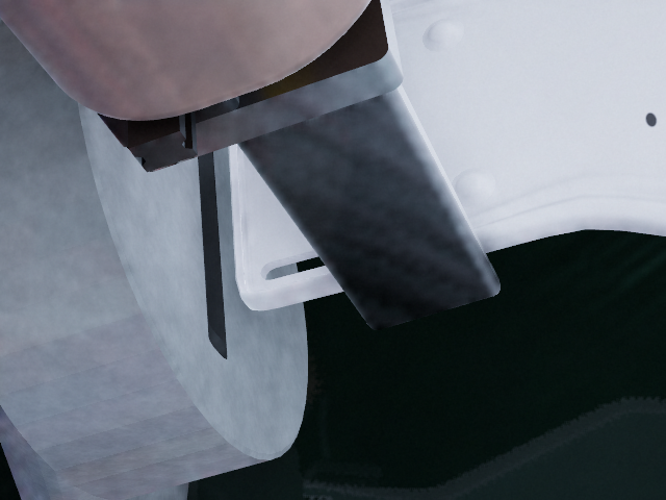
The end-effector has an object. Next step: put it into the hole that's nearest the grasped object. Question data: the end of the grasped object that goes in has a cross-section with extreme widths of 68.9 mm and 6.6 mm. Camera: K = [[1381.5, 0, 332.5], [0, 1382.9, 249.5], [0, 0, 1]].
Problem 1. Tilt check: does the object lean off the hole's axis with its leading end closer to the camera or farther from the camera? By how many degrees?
0°
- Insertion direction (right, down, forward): [-0.93, 0.29, 0.23]
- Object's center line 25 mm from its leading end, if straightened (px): (343, 145)
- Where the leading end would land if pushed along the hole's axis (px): (203, 190)

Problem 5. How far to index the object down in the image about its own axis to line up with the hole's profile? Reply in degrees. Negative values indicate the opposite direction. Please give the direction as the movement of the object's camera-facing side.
1

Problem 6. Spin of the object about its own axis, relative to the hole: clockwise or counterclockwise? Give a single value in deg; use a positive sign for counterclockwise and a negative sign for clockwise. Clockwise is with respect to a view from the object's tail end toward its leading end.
-1
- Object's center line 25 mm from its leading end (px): (343, 145)
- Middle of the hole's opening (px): (208, 196)
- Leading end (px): (234, 180)

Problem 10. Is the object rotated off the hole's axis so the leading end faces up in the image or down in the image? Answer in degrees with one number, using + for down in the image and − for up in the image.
0

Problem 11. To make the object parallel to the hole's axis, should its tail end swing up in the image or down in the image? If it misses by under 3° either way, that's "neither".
neither

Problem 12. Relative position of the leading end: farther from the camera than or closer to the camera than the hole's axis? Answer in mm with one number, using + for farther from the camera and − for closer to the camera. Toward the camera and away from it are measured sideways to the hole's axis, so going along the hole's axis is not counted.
-1.8
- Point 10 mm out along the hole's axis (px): (250, 183)
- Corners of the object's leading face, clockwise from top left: (222, 62), (234, 80), (248, 313), (234, 296)
